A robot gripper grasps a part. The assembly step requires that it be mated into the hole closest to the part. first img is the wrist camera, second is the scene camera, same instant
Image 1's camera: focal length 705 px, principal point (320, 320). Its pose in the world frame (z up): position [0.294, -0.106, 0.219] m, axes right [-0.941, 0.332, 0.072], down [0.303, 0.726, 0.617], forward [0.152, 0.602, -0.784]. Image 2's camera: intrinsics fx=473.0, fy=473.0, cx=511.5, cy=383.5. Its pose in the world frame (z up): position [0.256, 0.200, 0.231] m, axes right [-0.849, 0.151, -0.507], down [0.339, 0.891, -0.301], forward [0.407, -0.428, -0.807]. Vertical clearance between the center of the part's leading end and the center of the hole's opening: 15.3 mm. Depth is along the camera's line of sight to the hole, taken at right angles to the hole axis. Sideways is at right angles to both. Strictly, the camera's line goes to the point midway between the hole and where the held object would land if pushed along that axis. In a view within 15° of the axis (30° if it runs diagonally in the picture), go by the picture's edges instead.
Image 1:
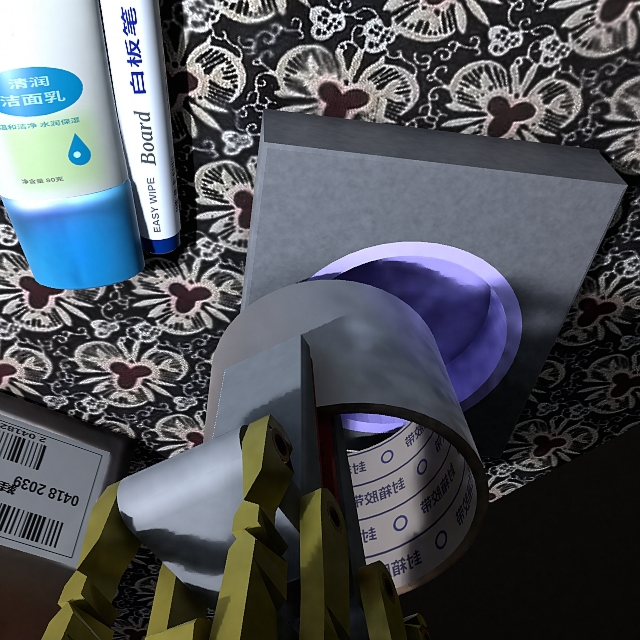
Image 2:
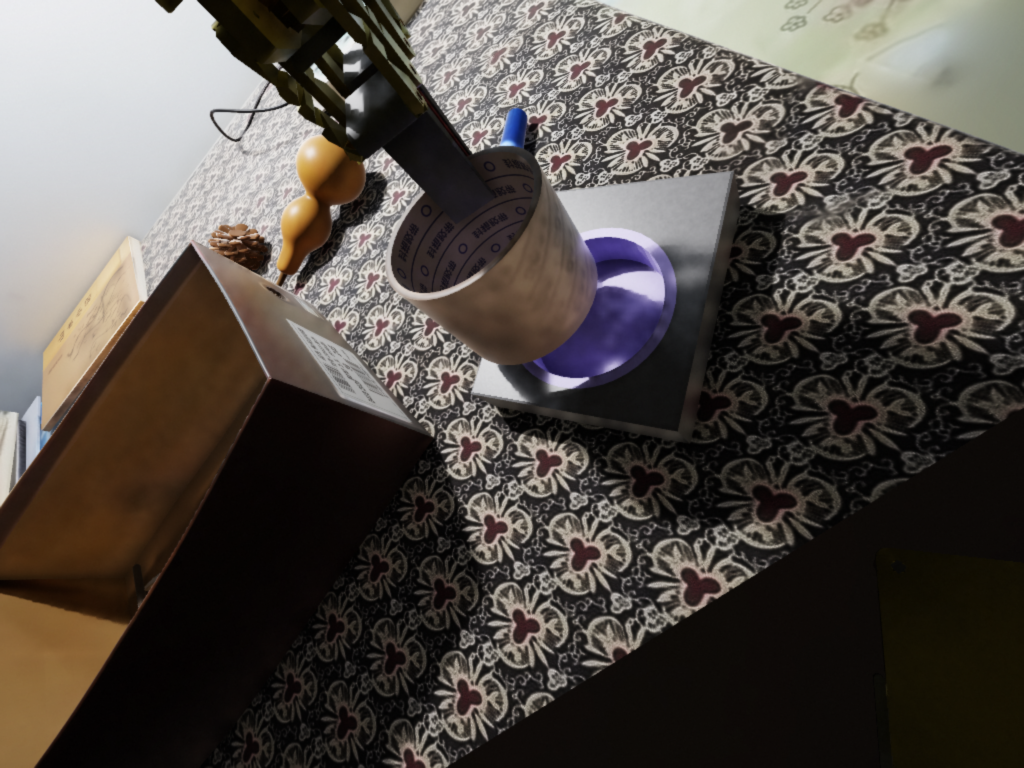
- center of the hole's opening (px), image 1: (397, 348)
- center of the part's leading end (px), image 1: (327, 378)
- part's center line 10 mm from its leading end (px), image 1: (329, 397)
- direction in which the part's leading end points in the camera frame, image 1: [-0.06, -0.54, 0.84]
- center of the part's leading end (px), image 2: (526, 297)
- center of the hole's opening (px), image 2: (585, 305)
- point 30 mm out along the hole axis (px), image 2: (561, 277)
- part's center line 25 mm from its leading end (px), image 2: (501, 269)
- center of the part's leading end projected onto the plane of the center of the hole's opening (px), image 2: (539, 309)
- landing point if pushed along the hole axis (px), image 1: (323, 349)
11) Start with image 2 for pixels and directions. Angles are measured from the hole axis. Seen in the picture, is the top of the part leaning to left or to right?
right
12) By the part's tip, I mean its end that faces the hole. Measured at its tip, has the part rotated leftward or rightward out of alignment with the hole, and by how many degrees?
Leftward, 3°
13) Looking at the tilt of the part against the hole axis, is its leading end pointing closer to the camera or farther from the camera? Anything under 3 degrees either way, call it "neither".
closer
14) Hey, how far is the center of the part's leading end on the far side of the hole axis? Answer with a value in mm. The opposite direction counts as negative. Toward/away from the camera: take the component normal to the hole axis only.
19.6
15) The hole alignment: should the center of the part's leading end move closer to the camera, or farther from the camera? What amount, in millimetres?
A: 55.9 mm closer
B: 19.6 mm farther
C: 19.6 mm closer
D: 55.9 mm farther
C
